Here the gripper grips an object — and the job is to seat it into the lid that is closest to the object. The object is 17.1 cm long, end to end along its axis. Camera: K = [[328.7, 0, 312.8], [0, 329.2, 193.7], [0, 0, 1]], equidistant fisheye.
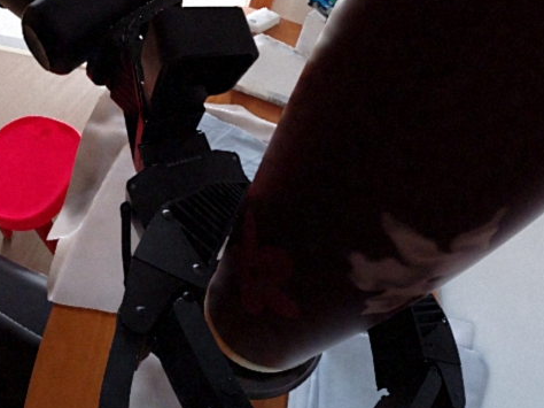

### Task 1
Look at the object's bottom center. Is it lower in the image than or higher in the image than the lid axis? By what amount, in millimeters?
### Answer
Higher, 0.2 mm
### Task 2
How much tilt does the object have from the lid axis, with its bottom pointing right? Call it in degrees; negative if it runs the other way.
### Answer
-8
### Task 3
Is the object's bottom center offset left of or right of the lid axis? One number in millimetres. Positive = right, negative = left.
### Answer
-0.4
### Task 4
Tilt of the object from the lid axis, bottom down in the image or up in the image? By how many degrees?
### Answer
Down, 9°
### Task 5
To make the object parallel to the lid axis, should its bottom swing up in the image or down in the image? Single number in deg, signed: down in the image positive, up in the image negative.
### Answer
-9
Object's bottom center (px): (262,315)
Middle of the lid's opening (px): (257,321)
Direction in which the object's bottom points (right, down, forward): [-0.47, 0.66, 0.59]
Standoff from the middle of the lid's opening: 12.7 mm
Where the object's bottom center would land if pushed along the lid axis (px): (257,321)
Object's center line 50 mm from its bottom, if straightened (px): (289,284)
